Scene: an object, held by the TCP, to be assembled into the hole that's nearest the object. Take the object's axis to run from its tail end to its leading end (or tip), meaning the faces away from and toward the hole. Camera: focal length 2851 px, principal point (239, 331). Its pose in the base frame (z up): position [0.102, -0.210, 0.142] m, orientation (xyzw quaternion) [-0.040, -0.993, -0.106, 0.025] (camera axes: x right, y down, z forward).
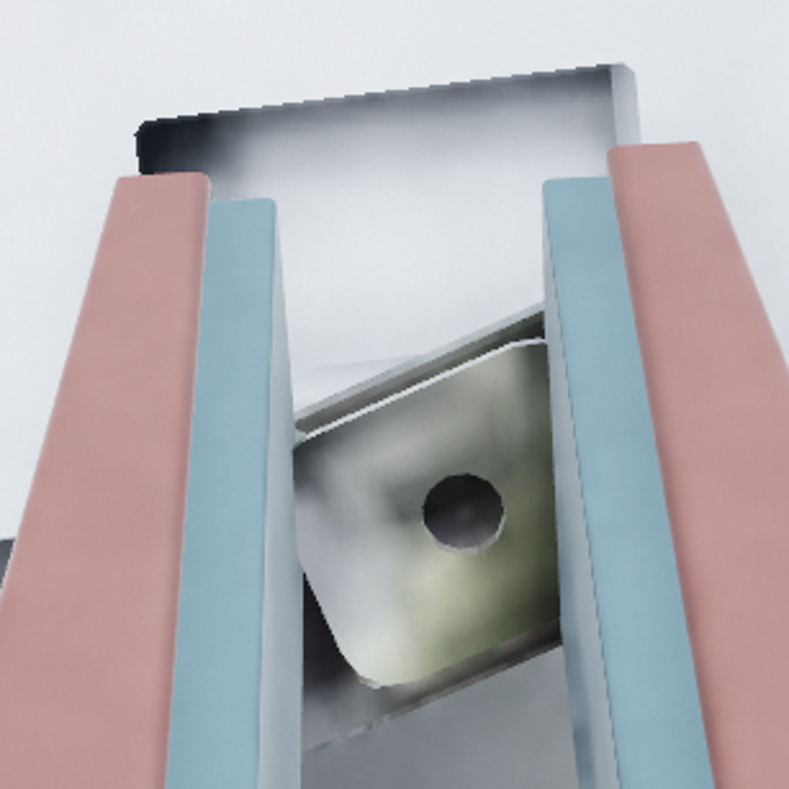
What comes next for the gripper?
Swing the object's tail end 7° to the right and 7° toward the bottom of the picture, pivoting on its leading end. Turn it 18° clockwise, as seen from its tail end. Shift the object 9.6 mm toward the top of the picture. Then push it straight in.
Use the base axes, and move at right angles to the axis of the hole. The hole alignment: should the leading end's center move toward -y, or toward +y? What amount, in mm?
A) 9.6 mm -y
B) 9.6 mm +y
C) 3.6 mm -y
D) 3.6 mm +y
A
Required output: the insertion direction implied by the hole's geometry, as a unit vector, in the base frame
[0.00, 0.00, -1.00]
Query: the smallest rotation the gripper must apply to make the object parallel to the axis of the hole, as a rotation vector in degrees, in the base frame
[-7, -6, 0]
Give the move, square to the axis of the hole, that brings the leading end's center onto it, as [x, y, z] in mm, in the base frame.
[-0.5, -9.6, 0.0]
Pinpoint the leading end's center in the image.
(452, 508)
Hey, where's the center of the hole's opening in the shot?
(400, 240)
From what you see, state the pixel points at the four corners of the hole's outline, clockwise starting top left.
(133, 122), (634, 60), (660, 356), (170, 418)
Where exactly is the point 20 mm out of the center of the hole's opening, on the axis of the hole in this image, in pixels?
(445, 311)
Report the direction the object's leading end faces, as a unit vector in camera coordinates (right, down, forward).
[0.06, -0.09, 0.99]
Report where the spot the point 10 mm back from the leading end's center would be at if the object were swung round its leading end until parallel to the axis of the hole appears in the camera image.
(479, 565)
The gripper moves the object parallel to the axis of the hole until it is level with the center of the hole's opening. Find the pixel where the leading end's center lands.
(401, 403)
